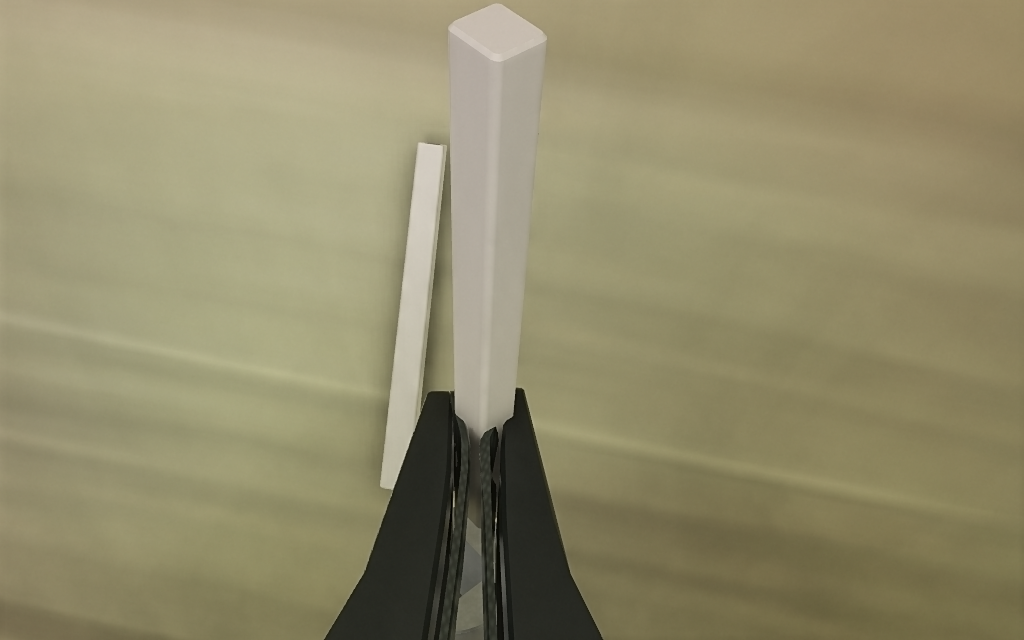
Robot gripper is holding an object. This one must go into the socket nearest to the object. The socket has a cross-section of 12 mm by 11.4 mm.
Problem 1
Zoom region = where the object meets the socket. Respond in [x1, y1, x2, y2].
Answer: [280, 280, 640, 640]
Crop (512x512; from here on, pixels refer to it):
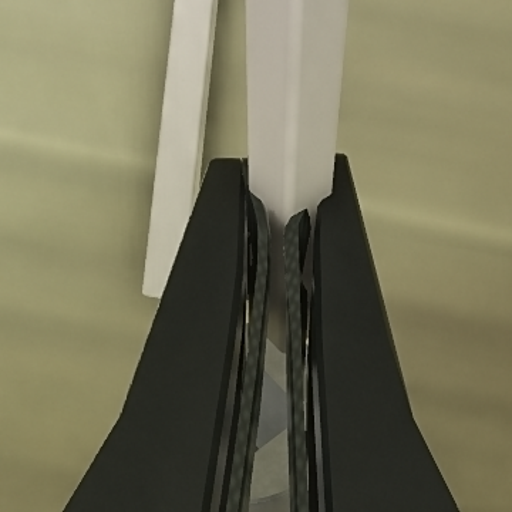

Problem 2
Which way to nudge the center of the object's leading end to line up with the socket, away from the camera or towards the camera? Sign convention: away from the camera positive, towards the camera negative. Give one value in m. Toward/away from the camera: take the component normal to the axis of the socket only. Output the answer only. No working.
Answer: +0.0062

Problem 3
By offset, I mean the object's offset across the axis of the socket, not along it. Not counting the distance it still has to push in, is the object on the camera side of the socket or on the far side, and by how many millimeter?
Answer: On the camera side, 6.2 mm.

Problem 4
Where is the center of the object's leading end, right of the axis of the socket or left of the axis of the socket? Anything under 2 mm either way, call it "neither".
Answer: right

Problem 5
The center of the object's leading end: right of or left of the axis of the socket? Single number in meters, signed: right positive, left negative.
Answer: +0.0049

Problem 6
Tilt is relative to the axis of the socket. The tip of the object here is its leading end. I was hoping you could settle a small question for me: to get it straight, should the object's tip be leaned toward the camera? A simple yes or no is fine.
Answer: Yes

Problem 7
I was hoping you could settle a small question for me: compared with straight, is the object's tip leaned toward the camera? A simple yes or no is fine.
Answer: No

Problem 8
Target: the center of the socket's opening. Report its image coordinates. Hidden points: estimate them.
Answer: (242, 407)

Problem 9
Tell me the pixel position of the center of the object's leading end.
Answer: (285, 323)

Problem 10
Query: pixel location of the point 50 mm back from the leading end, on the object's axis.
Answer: (296, 19)

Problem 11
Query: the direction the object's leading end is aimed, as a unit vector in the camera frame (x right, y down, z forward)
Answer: [-0.04, 0.66, 0.75]

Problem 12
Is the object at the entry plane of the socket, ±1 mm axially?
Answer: no

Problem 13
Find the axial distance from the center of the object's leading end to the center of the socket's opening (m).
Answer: 0.0288 m

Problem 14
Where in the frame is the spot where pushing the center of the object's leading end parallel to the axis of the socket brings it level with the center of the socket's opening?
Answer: (279, 451)

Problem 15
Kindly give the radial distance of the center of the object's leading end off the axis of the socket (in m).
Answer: 0.0079 m
